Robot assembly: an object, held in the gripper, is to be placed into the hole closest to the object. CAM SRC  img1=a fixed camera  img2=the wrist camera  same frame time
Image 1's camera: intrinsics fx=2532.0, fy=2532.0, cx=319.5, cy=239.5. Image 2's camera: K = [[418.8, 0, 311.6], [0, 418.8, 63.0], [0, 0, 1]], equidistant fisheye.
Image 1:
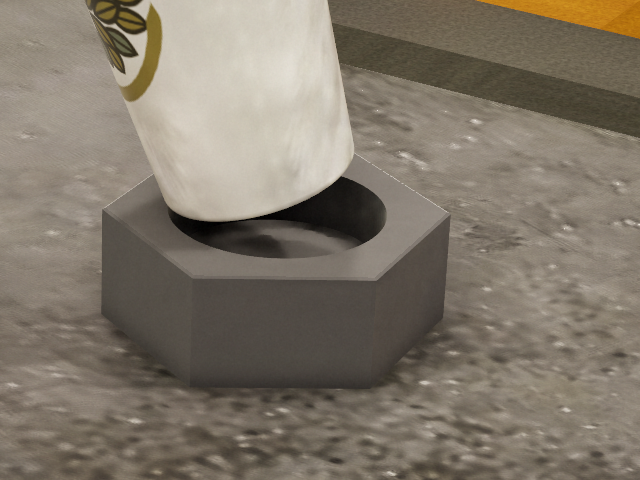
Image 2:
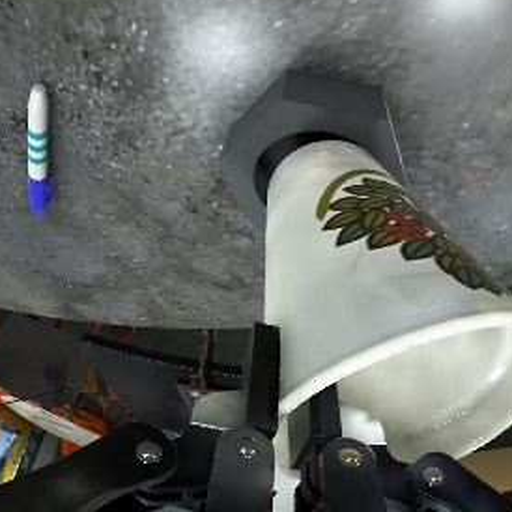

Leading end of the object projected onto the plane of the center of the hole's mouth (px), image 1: [259, 205]
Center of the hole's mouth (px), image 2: [315, 183]
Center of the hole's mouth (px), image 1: [277, 210]

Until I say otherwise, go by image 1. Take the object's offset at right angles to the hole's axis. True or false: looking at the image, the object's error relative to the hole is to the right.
False

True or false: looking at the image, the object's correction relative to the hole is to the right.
True

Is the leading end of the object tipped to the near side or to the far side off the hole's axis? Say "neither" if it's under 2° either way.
neither
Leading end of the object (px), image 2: [326, 192]
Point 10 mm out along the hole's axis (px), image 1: [278, 182]
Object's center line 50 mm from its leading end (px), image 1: [221, 41]

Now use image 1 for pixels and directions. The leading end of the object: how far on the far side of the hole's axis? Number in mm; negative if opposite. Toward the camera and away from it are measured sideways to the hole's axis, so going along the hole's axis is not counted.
+2.6
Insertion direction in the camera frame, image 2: [0.04, -0.40, 0.91]
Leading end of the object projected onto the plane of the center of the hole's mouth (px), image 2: [326, 180]
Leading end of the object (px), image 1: [260, 177]

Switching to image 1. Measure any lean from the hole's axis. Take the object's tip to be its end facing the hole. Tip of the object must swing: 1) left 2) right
1

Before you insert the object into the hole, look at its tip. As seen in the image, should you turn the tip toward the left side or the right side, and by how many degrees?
The left side, 17 degrees
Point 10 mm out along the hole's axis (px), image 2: [315, 194]
